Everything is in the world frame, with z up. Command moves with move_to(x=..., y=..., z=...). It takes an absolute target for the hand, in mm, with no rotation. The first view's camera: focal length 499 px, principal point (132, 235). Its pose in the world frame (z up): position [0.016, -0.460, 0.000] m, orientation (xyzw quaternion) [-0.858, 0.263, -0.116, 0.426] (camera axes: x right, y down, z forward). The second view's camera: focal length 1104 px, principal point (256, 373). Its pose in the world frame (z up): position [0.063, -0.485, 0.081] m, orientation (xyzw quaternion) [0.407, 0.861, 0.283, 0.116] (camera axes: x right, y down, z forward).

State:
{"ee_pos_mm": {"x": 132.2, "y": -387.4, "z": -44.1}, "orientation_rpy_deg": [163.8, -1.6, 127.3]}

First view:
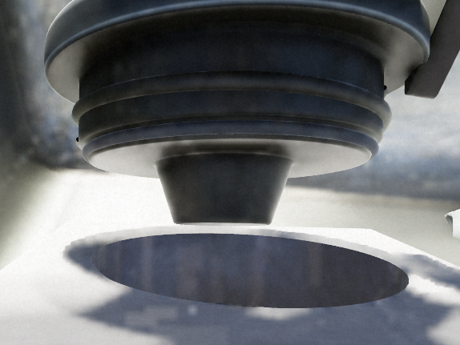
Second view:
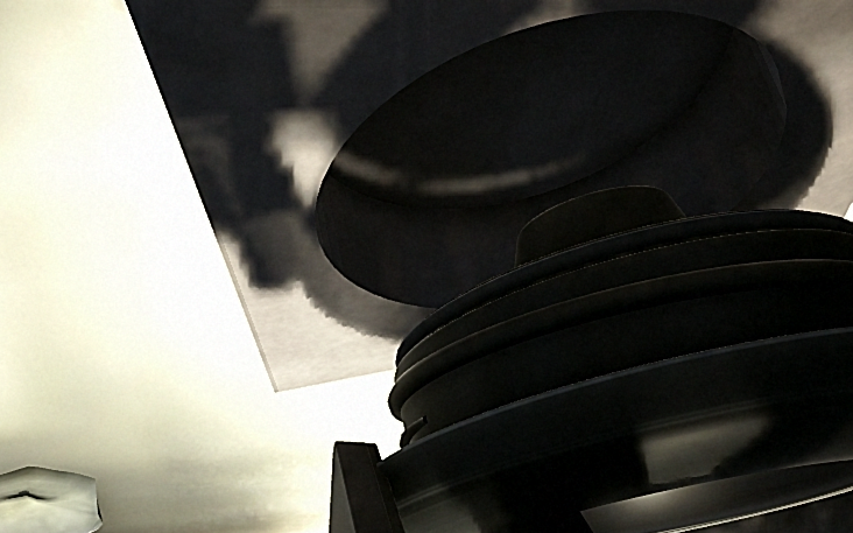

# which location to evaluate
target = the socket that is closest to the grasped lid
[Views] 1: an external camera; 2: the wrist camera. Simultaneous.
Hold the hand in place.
move_to(x=132.2, y=-387.4, z=-44.1)
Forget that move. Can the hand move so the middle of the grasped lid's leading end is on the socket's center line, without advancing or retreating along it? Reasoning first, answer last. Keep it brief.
Now at {"x": 132.2, "y": -387.4, "z": -44.1}
Move by {"x": 4.9, "y": -1.5, "z": -1.0}
x: 132.2 + 4.9 = 137.1
y: -387.4 - 1.5 = -388.9
z: -44.1 - 1.0 = -45.1
So: move_to(x=137.1, y=-388.9, z=-45.1)
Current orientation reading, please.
[163.8, -1.6, 127.3]
